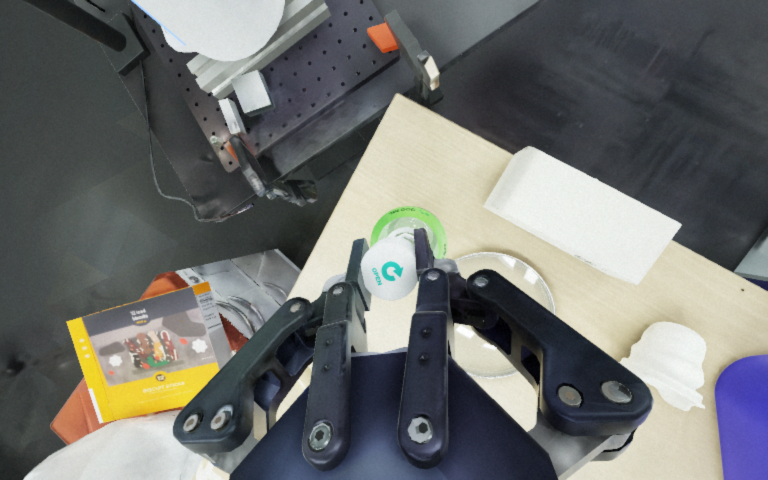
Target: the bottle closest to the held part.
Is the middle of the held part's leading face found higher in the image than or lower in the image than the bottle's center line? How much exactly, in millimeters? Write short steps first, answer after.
Leading end at (393, 262), bottle at (404, 254)
Gap along the axis ≈ 22.2 mm
Pushed straight on, it lands at (397, 256)
Its miss has a component of 3.0 px toward the bottom of the picture
Scale that way ≈ 1.55 px/mm
Offset = 3.0 / 1.55 = 1.9 mm
So: 1.9 mm lower

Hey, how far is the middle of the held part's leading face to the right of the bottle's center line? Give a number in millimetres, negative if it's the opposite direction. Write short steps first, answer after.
Leading end at (393, 262), bottle at (404, 254)
Gap along the axis ≈ 22.2 mm
Pushed straight on, it lands at (397, 256)
Its miss has a component of 7.4 px to the left
Scale that way ≈ 1.57 px/mm
Offset = 7.4 / 1.57 = 4.7 mm
So: -4.7
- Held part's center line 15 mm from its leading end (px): (390, 269)
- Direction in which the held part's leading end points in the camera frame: [0.15, -0.14, 0.98]
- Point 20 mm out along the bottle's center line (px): (402, 258)
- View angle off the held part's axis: 14 degrees
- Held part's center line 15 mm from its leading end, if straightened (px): (391, 267)
